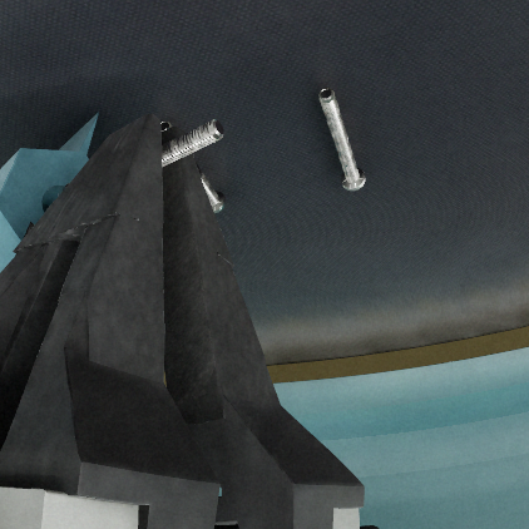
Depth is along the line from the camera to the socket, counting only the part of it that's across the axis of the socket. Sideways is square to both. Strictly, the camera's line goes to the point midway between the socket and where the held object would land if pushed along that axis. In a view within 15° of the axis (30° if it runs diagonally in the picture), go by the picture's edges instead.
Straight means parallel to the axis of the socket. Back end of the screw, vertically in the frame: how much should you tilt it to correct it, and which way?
10°, up
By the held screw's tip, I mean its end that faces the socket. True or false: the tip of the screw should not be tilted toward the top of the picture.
True
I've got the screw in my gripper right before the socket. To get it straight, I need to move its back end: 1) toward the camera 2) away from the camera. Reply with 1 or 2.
1
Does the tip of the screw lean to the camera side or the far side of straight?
It leans to the camera side, by 12°.
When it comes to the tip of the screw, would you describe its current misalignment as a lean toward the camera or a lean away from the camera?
Toward
